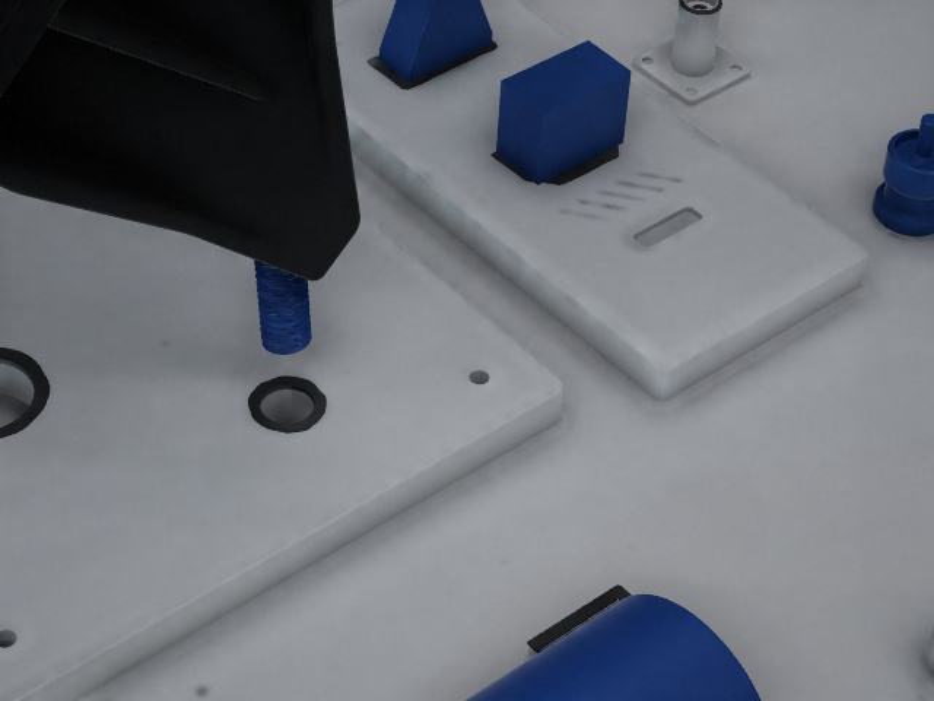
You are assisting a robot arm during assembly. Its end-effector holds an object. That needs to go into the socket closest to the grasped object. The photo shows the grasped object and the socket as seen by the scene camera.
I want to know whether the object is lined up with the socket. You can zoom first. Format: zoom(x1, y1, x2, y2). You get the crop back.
zoom(150, 260, 370, 480)
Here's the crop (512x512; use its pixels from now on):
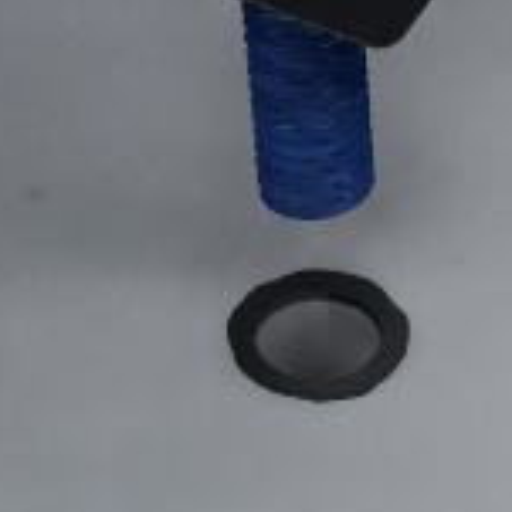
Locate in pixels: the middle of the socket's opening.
(318, 334)
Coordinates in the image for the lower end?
(316, 186)
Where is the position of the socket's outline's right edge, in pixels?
(382, 333)
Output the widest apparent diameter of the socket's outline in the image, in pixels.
127
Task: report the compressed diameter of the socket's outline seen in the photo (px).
89
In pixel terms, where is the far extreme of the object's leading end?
(316, 151)
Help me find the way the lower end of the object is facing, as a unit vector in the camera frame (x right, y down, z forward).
[0.01, 0.81, 0.59]
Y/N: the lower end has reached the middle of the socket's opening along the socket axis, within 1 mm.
no
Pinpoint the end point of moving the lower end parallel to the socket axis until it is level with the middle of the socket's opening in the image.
(317, 289)
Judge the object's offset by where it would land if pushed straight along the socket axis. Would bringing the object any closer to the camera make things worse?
No
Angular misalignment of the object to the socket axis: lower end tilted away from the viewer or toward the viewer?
toward
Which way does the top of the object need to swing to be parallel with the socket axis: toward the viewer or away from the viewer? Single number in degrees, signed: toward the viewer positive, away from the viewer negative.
7
